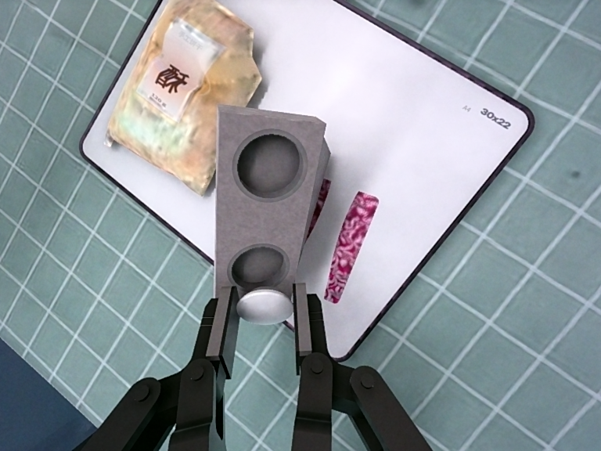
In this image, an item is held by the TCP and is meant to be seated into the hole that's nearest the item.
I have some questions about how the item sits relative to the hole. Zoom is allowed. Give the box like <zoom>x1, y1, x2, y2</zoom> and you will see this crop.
<zoom>200, 210, 320, 330</zoom>
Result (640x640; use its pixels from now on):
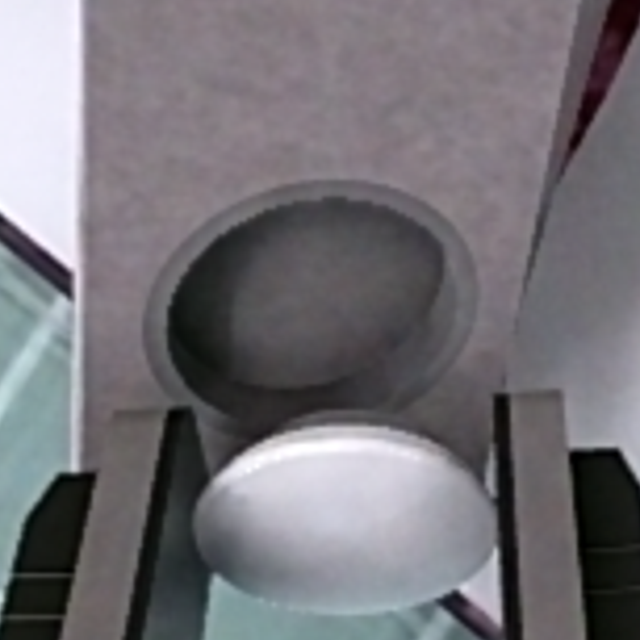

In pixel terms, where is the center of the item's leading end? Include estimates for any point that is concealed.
(350, 467)

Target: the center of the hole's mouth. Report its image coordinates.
(315, 318)

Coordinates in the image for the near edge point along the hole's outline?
(289, 203)

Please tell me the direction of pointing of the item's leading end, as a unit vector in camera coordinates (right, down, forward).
[-0.05, -0.67, 0.74]

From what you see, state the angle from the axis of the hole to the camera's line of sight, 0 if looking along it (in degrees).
41°

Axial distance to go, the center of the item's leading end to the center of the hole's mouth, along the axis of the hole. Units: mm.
13 mm

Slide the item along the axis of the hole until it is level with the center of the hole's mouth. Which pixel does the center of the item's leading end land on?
(329, 378)

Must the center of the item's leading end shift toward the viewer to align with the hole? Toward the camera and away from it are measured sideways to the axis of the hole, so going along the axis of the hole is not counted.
yes

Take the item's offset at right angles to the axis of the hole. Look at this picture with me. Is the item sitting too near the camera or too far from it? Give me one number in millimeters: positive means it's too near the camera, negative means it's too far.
-9 mm

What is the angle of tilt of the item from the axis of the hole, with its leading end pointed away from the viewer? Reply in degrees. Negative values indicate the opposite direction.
-8

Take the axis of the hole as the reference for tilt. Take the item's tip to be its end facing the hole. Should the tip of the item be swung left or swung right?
It should be swung left.
